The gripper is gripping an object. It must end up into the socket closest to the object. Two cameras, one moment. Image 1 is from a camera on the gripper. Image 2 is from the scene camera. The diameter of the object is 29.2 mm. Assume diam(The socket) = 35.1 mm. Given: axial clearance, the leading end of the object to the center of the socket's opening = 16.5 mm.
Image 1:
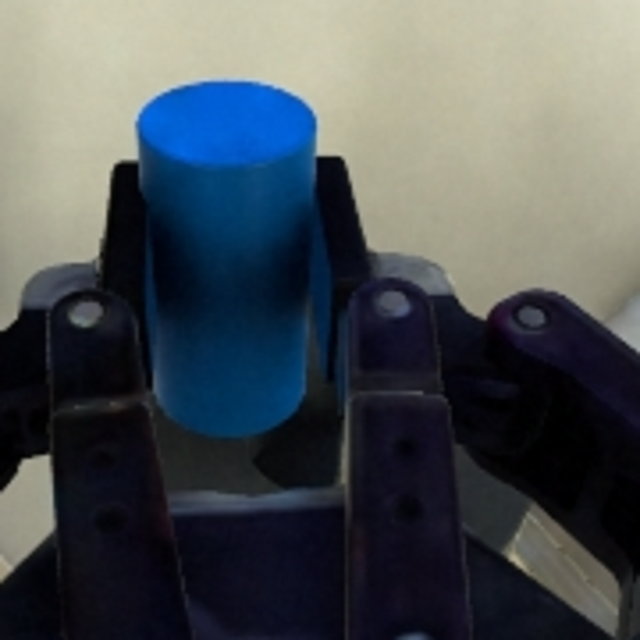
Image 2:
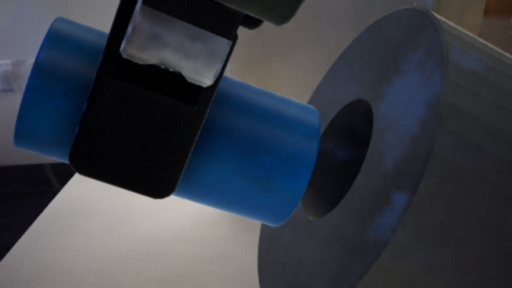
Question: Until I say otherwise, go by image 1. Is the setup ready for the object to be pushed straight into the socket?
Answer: Not yet. Tilt the object's rear end 6 degrees closer to the camera, pivoting on its leading end. Move the object 20.0 mm right. Then push it straight in.
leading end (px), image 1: (229, 384)
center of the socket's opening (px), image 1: (328, 430)
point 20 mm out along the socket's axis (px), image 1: (333, 370)
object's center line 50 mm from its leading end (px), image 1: (227, 170)
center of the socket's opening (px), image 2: (335, 158)
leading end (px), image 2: (293, 166)
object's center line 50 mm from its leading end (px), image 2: (82, 96)
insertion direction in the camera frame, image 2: [0.88, 0.39, 0.27]
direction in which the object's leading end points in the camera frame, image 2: [0.92, 0.31, 0.23]
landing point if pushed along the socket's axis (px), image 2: (353, 192)
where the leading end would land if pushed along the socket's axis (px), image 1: (231, 434)
